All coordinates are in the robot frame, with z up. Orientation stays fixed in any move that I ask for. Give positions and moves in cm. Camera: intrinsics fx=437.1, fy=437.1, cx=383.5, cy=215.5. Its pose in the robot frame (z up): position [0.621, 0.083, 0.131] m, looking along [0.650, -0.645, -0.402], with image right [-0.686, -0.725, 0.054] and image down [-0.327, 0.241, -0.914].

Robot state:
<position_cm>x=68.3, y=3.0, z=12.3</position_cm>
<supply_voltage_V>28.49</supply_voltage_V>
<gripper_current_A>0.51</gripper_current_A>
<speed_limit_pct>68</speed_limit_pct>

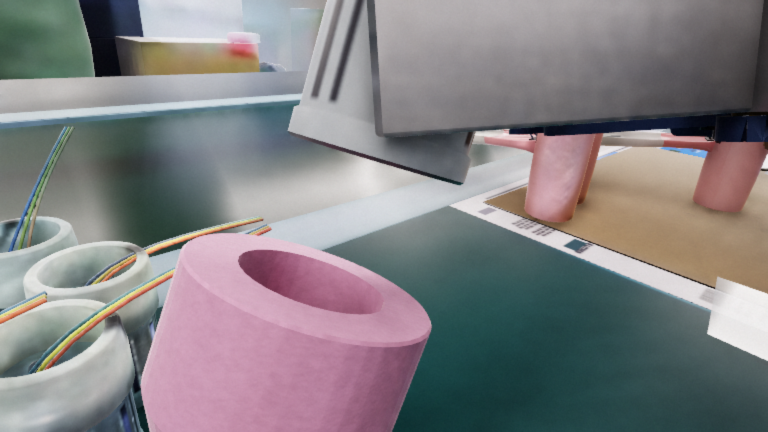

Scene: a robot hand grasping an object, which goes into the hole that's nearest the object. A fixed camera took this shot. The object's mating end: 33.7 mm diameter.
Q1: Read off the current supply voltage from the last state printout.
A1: 28.49 V
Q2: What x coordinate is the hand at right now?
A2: 68.3
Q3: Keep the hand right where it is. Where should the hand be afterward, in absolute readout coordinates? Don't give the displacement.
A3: x=68.3, y=3.0, z=12.3
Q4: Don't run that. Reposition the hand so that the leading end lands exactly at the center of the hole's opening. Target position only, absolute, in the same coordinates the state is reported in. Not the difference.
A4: x=69.6, y=3.5, z=9.2
